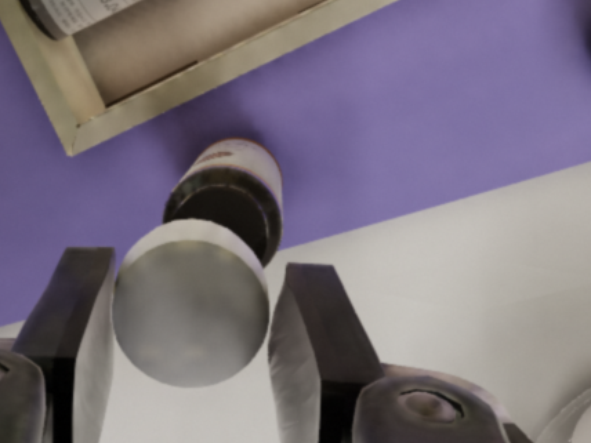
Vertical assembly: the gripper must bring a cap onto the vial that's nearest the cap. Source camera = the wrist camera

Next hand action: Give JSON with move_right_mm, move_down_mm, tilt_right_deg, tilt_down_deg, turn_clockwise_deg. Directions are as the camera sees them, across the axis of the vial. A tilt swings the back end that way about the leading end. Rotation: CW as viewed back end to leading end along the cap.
{"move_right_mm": 1.9, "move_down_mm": -0.7, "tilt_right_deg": -5, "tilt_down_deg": -1, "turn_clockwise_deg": 0}
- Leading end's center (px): [191, 285]
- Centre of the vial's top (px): [217, 237]
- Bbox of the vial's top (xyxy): [169, 190, 266, 284]
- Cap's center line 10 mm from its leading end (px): [190, 307]
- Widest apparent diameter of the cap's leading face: 138 px
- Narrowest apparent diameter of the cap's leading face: 131 px
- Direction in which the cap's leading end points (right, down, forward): [0.06, -0.23, 0.97]
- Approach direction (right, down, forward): [0.14, -0.22, 0.97]
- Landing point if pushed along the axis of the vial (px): [207, 241]
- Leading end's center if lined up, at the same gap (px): [203, 281]
